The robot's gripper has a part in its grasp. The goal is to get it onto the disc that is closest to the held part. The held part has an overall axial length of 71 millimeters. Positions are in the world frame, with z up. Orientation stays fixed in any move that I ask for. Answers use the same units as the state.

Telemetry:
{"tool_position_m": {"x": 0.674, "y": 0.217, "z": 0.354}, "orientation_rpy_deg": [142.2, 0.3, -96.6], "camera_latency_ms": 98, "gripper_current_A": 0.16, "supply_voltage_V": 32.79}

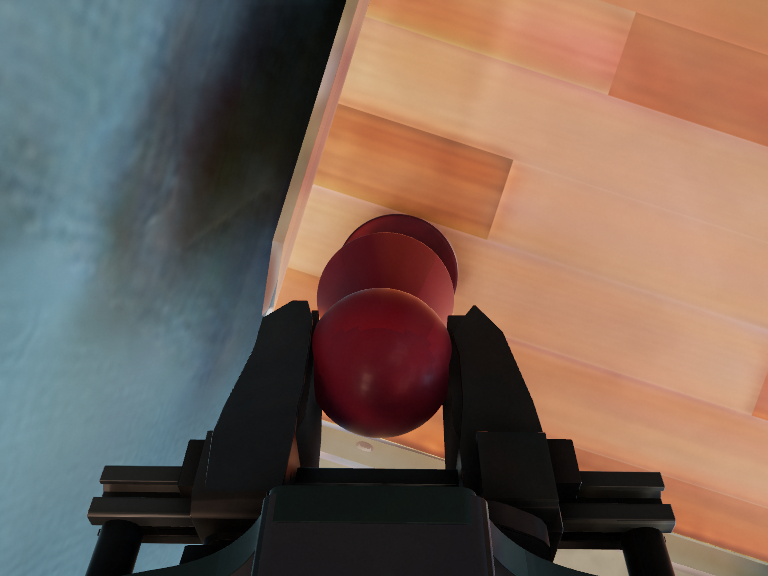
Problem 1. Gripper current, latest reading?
0.16 A
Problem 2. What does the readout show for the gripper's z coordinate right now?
0.354 m
